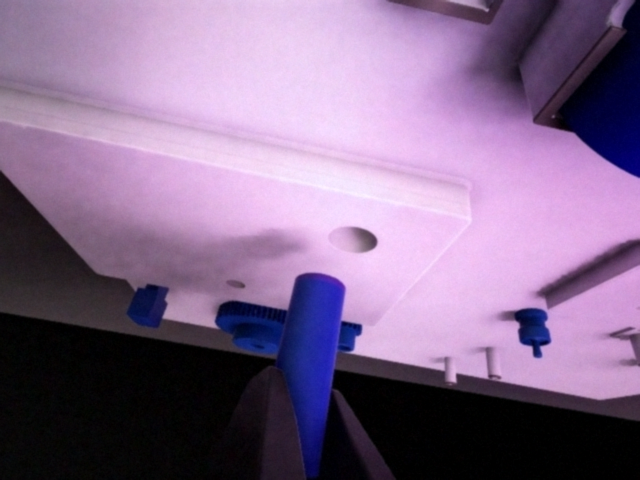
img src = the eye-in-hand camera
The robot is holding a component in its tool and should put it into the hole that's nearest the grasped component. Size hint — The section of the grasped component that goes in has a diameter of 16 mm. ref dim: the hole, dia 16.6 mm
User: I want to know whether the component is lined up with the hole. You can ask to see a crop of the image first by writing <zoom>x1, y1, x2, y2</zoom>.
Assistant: <zoom>210, 180, 500, 470</zoom>
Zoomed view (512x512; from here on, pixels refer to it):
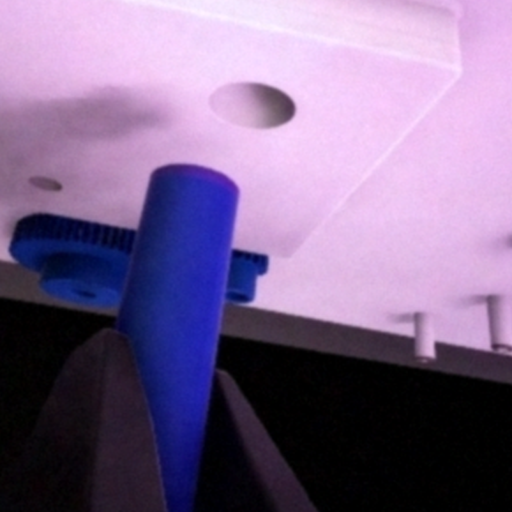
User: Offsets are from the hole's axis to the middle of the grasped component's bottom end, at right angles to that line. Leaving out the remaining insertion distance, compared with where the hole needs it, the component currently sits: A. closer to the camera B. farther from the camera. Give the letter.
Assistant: A
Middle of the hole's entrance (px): (251, 107)
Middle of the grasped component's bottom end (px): (195, 183)
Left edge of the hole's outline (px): (208, 101)
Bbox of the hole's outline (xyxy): [208, 82, 295, 129]
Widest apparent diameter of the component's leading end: 91 px
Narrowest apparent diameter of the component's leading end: 37 px
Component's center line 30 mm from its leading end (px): (160, 363)
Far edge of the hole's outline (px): (247, 129)
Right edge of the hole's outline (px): (294, 113)
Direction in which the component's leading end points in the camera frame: [0.18, -0.84, 0.52]
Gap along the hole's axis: 18.9 mm
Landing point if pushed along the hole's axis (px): (209, 93)
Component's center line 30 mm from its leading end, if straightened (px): (166, 364)
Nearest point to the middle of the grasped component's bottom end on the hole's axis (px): (241, 196)
